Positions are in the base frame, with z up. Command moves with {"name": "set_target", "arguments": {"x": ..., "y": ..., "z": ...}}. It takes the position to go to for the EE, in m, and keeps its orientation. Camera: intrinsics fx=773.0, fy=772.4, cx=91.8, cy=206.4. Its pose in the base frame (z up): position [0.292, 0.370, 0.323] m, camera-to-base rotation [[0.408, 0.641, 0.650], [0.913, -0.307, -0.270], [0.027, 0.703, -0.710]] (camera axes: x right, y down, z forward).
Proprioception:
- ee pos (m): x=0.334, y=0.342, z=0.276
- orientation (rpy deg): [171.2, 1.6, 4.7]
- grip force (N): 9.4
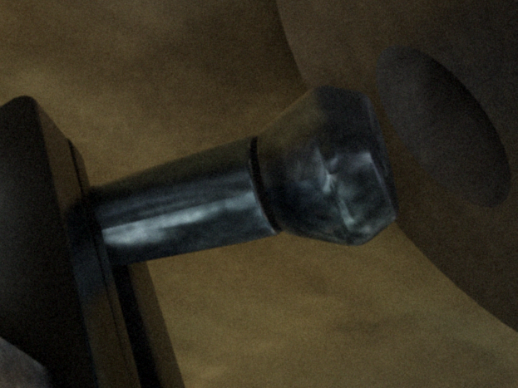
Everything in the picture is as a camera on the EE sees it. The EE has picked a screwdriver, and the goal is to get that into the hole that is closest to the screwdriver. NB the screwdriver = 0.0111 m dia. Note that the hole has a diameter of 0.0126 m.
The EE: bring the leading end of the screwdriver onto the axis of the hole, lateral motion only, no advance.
{"name": "set_target", "arguments": {"x": 0.335, "y": 0.342, "z": 0.276}}
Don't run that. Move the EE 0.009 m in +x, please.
{"name": "set_target", "arguments": {"x": 0.343, "y": 0.342, "z": 0.276}}
